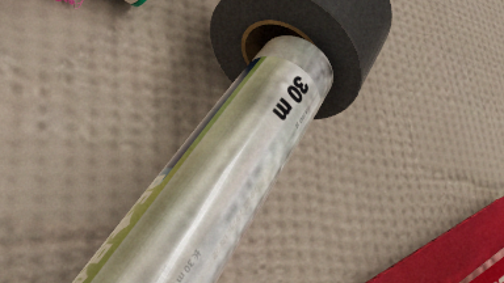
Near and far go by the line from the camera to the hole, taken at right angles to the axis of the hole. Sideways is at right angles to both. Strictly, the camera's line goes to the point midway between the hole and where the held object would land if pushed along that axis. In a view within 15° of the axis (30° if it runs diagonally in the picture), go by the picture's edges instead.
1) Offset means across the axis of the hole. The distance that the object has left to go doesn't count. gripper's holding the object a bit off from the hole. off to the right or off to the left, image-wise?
to the right
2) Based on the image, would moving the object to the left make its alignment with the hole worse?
No
